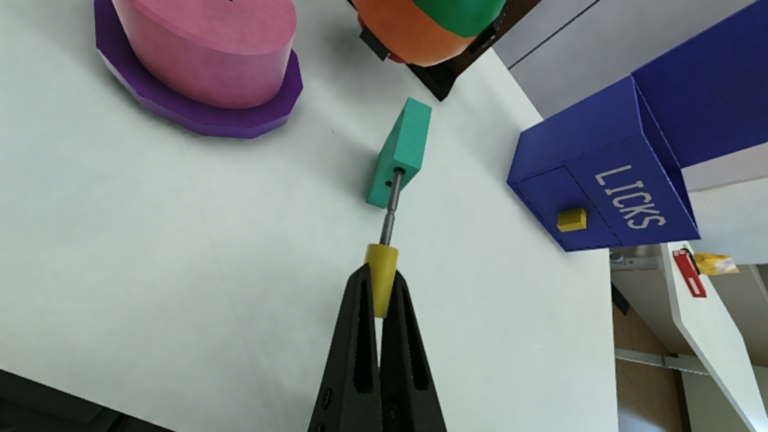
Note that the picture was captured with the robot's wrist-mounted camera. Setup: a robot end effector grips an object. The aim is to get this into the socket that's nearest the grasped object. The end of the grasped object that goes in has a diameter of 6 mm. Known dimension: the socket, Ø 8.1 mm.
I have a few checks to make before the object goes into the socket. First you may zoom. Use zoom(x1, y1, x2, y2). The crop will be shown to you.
zoom(350, 140, 450, 240)
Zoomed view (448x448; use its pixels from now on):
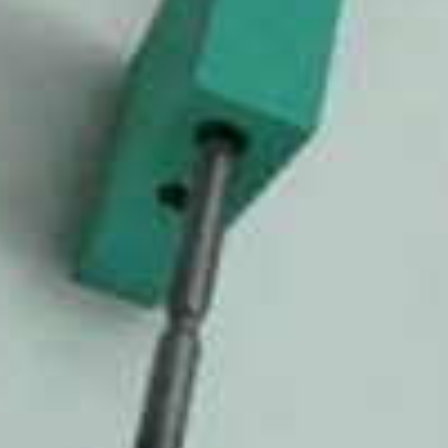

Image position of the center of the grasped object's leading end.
(220, 142)

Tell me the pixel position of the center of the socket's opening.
(220, 139)

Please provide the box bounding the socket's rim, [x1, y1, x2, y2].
[192, 121, 250, 156]

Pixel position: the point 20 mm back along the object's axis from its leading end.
(192, 276)

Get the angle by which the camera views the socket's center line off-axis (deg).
55

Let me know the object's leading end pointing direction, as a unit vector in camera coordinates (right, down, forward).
[0.20, -0.94, 0.28]

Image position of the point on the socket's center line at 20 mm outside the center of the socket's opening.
(192, 264)

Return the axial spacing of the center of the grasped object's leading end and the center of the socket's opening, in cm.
0.10

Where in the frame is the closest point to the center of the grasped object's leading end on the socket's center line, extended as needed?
(219, 145)

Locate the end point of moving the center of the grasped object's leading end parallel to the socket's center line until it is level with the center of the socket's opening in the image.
(221, 136)

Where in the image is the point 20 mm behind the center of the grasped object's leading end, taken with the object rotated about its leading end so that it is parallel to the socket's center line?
(192, 268)

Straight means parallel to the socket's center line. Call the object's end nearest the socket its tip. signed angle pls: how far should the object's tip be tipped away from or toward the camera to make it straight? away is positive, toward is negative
+7°

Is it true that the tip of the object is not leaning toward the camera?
No

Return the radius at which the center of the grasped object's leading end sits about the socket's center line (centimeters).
0.07
